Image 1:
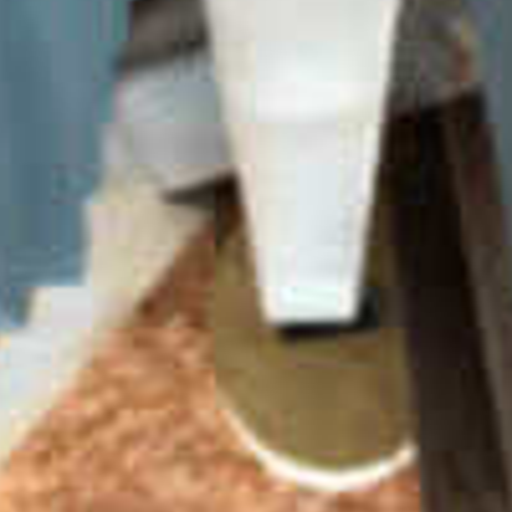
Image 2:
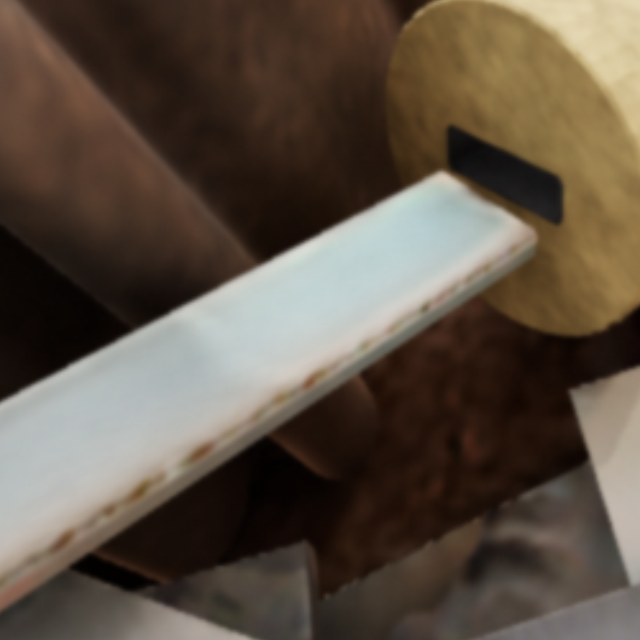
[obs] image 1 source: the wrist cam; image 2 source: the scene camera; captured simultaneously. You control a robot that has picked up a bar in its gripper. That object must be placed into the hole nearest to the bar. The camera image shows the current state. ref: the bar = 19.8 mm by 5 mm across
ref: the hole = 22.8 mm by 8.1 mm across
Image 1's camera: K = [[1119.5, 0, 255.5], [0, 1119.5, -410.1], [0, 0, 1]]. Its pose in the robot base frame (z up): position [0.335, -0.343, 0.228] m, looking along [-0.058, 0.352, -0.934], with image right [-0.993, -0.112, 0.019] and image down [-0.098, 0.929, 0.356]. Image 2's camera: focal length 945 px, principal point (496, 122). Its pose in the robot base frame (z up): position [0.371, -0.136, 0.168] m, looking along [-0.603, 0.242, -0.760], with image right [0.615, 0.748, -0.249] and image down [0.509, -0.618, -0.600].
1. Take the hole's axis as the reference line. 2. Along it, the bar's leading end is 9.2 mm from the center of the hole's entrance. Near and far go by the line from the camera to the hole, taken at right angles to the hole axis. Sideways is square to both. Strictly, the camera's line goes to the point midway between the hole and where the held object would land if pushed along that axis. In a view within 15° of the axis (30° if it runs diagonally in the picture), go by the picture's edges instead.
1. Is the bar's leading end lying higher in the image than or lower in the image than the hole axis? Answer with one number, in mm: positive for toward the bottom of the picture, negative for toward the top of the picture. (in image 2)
3.8

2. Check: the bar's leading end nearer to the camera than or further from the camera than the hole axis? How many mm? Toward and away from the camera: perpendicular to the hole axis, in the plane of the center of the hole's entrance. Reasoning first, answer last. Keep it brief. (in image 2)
Leading end at (484, 212), hole at (502, 173)
Gap along the axis ≈ 9.2 mm
Pushed straight in, it lands at (527, 187)
Its miss has a component of 15.0 px nearer to the camera
Scale that way ≈ 4.02 px/mm
Offset = 15.0 / 4.02 = 3.7 mm
Answer: nearer, 3.7 mm

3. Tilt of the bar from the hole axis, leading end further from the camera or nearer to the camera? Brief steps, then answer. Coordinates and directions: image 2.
If it were straight, the bar would be seen about 54° from end-on
It's seen about 53° from end-on
Its tail end leans 54 - 53 = 1° nearer to the camera, so its leading end points further from the camera
Answer: further

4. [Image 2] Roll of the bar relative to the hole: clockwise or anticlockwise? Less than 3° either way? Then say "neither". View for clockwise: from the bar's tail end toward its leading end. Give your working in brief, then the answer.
Across its leading end, its midline runs from (437, 181) to (535, 245)
Matched to the hole, that would run from (437, 188) to (536, 239)
So it's rolled about 7° clockwise
Answer: clockwise

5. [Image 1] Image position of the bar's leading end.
(309, 306)

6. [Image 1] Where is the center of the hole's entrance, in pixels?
(332, 313)

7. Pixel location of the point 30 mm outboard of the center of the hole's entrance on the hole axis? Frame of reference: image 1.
(336, 282)

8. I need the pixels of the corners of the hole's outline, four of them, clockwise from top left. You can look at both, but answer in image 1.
(279, 300), (378, 285), (385, 326), (284, 342)

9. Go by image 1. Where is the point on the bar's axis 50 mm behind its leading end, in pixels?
(307, 255)

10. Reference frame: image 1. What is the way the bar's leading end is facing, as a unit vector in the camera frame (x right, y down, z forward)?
[0.04, 0.67, 0.74]

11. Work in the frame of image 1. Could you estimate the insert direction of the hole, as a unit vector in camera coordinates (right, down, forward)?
[0.02, 0.68, 0.73]

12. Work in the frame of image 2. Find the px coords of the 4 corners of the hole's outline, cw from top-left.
(450, 126), (558, 178), (557, 223), (452, 169)

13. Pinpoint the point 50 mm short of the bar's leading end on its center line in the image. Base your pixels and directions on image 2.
(177, 394)

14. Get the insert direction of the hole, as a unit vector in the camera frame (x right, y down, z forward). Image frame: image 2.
[0.69, -0.35, 0.63]

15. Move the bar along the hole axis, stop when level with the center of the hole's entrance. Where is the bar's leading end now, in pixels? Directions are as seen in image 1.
(308, 315)
